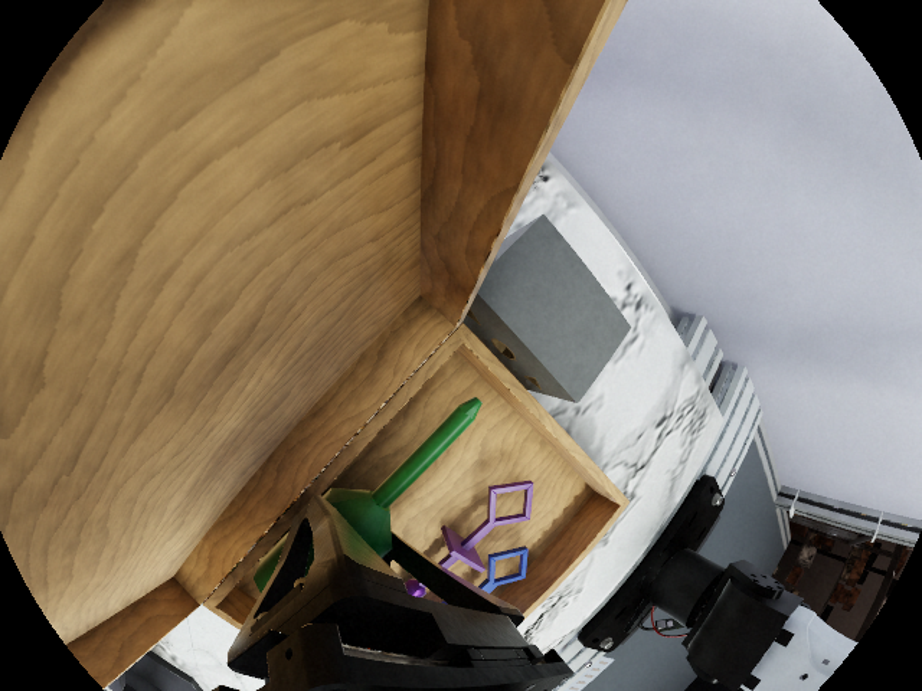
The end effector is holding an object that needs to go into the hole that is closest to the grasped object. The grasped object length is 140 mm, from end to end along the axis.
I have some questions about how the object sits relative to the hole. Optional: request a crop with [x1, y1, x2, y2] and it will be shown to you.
[430, 280, 600, 450]
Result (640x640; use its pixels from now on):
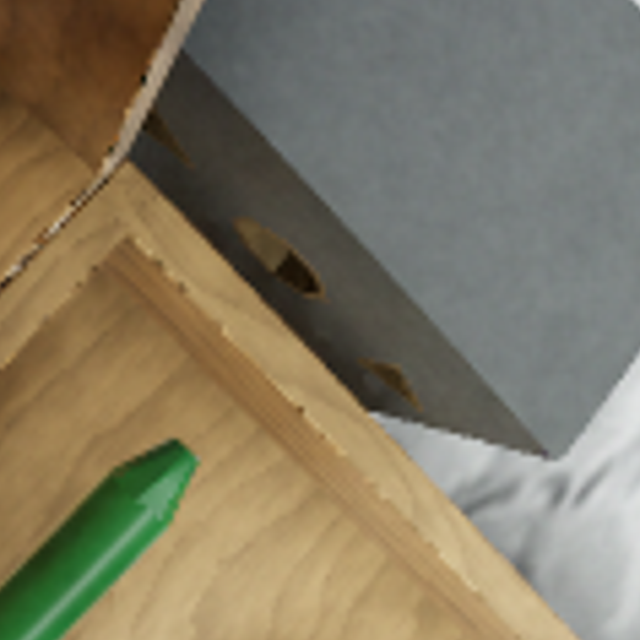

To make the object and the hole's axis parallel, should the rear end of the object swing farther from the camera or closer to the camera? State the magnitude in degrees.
closer, 5°

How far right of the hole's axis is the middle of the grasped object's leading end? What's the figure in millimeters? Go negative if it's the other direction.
6.1

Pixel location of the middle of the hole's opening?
(279, 259)

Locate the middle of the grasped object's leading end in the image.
(187, 447)

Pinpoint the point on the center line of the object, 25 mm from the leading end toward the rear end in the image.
(32, 609)

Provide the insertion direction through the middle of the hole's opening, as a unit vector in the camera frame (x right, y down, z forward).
[0.66, -0.72, 0.20]

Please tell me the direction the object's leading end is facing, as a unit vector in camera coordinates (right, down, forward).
[0.69, -0.72, 0.11]

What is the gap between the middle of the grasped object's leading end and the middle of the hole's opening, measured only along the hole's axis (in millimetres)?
22.5 mm

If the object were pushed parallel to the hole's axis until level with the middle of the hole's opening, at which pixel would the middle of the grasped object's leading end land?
(316, 299)

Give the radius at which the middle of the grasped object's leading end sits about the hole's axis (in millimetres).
6.7 mm
